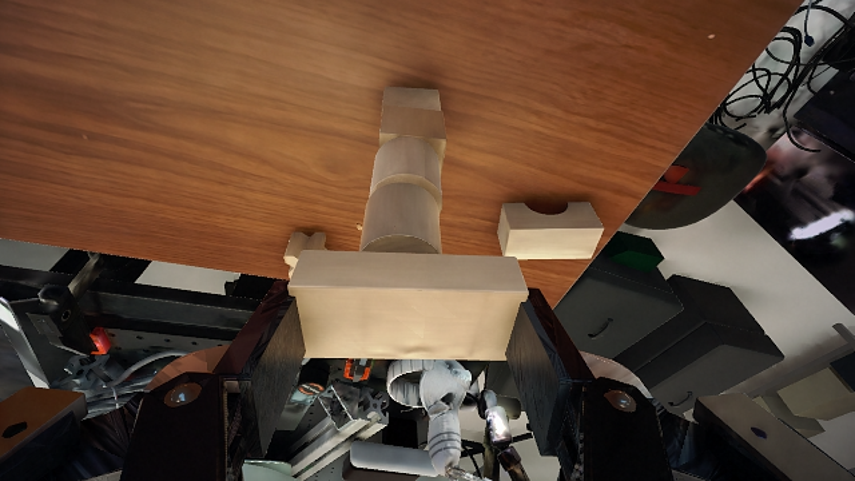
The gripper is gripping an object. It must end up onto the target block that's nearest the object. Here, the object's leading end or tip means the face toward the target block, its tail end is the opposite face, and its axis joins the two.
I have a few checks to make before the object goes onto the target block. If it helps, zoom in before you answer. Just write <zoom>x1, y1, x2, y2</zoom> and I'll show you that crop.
<zoom>250, 90, 570, 410</zoom>
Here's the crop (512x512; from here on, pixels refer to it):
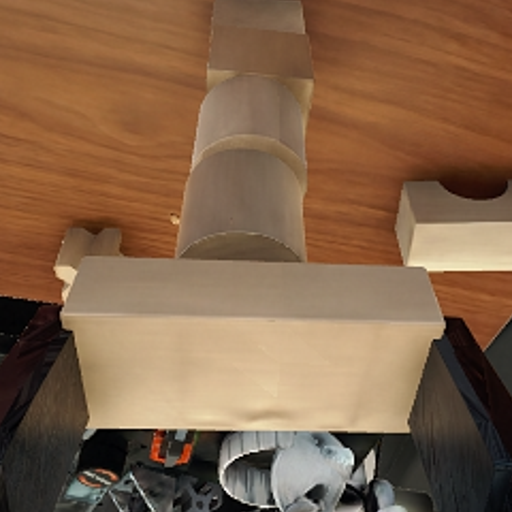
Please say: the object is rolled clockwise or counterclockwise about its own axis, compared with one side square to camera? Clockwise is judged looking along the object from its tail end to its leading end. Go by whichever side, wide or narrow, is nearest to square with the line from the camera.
clockwise
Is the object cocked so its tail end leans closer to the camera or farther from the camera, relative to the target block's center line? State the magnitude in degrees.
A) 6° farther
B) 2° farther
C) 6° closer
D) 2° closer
C
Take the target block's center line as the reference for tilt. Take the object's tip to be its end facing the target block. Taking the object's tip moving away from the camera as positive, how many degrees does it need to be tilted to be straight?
-6°
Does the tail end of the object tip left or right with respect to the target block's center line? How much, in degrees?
0°
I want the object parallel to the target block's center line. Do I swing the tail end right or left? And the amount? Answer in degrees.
0°
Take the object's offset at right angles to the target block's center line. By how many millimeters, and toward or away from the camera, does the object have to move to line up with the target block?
4.4 mm away from the camera.
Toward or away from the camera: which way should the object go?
Away from the camera
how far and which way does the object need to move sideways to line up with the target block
2.8 mm left
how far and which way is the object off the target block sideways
2.8 mm right
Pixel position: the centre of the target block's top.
[241, 282]
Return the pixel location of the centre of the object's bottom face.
[254, 318]
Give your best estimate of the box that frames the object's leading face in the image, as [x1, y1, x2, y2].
[82, 253, 426, 372]
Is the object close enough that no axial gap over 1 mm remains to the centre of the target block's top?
no
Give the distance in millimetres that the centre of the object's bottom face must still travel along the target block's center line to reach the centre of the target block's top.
13.2 mm
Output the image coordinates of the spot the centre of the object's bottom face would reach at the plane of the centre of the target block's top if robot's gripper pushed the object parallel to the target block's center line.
[255, 268]
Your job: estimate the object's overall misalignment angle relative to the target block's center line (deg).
6°
